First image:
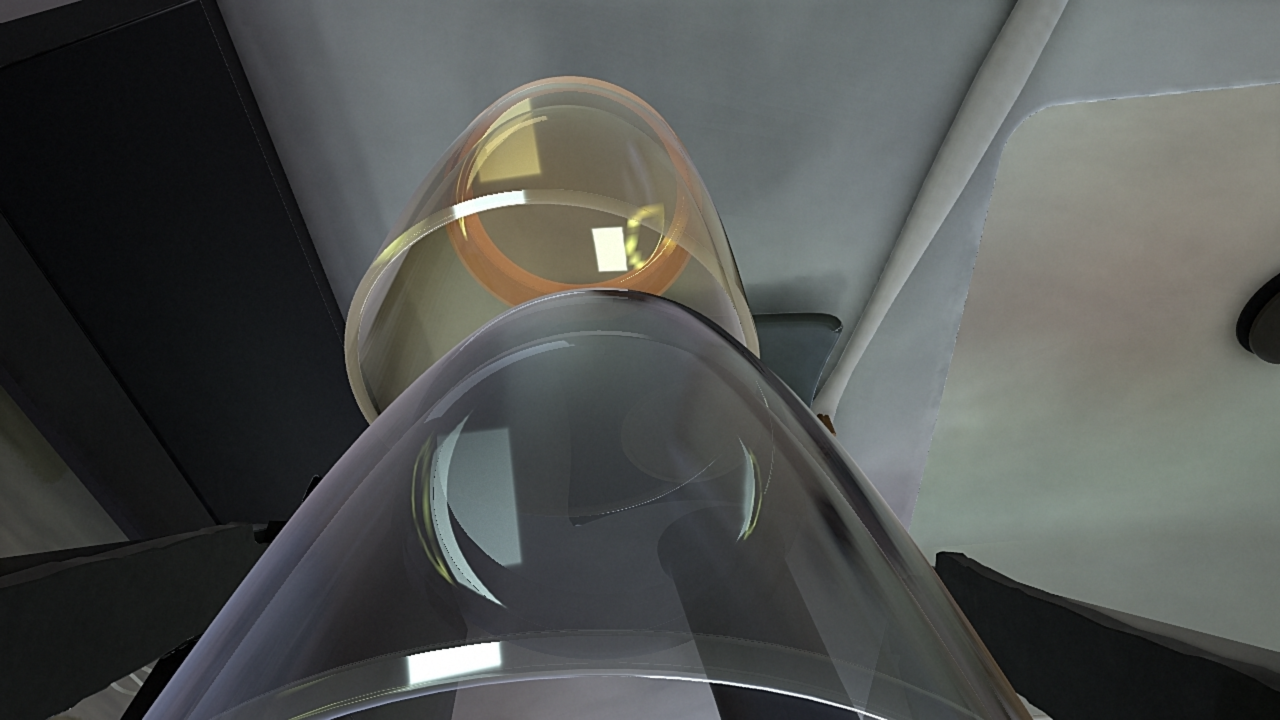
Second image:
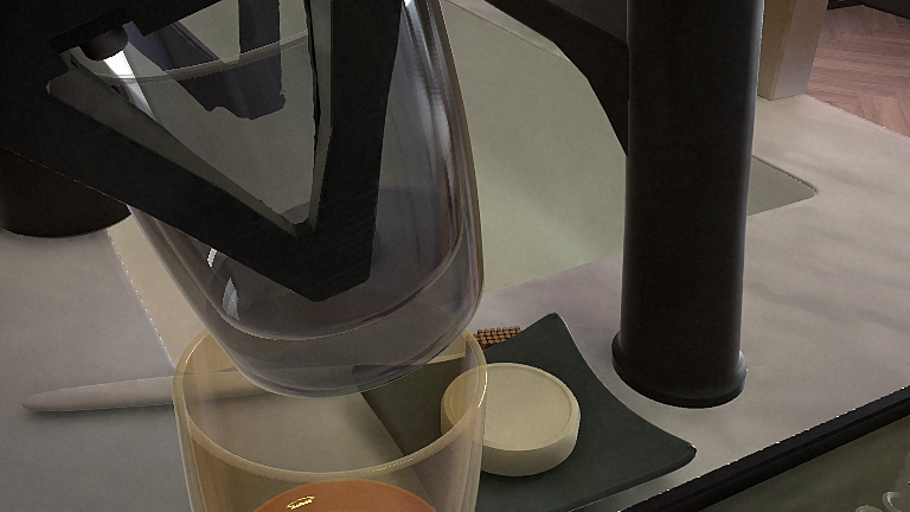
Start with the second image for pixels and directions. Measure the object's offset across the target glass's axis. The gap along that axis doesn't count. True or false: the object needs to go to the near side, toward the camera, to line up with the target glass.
True
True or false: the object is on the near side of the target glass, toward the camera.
False
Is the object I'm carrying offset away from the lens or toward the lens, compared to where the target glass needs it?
It's offset away from the lens.
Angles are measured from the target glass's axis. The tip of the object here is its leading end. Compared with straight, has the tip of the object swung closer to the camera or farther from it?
farther
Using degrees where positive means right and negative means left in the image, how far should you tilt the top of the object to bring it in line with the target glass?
15°
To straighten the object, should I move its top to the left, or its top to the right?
Top to the right
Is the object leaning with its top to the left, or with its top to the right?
Top to the left
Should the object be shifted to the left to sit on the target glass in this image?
Yes
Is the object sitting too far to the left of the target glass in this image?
No
